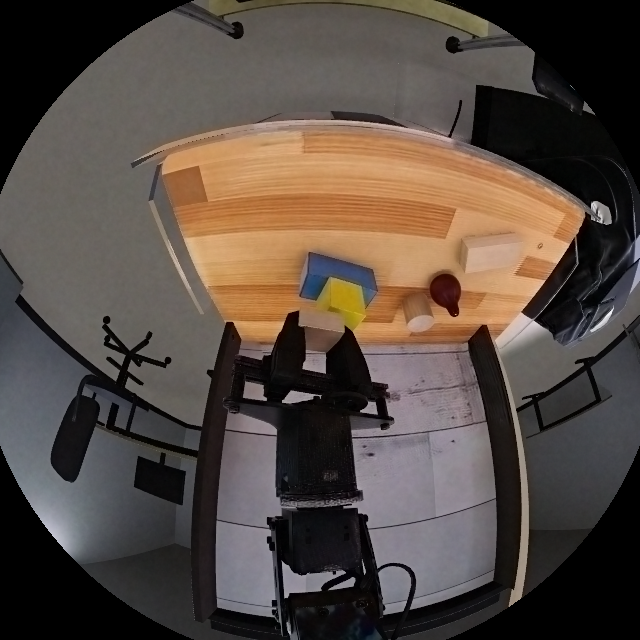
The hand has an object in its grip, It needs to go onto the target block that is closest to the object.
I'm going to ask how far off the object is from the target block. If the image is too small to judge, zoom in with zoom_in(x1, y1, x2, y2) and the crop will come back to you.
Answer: zoom_in(240, 220, 410, 390)
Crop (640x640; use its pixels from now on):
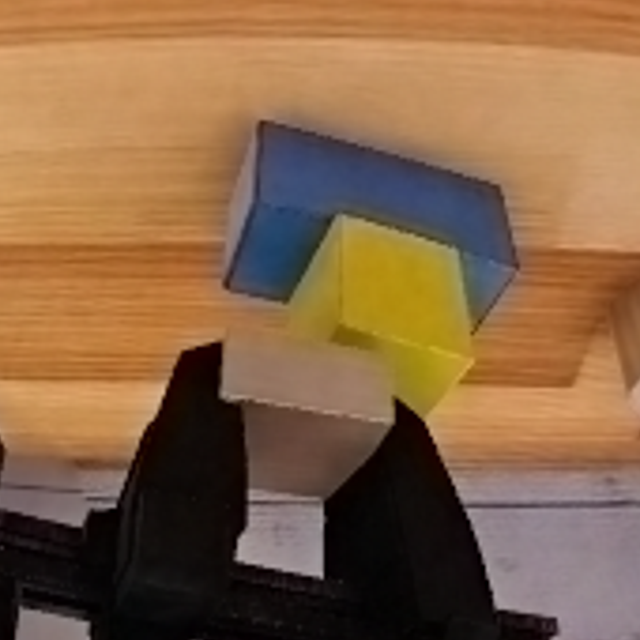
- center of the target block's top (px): (377, 387)
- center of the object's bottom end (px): (290, 386)
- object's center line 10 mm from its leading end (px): (289, 432)
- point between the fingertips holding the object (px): (284, 410)
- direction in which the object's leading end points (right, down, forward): [0.02, -0.81, 0.58]
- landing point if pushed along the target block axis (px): (291, 367)
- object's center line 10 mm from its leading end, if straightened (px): (289, 431)
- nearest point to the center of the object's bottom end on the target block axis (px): (378, 406)

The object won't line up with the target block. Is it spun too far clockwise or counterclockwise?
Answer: It's spun 7° too far counterclockwise.

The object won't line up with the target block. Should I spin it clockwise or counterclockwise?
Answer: Spin it 7° clockwise.

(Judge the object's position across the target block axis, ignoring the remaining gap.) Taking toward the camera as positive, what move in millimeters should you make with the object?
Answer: -6.7 mm

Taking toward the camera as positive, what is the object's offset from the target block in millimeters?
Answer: 6.7 mm

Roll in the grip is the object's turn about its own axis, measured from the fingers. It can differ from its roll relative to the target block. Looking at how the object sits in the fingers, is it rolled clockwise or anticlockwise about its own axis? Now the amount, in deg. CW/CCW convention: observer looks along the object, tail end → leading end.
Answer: anticlockwise, 9 degrees

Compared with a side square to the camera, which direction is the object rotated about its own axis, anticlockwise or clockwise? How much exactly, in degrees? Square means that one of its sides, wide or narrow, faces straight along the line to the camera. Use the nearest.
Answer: clockwise, 13 degrees
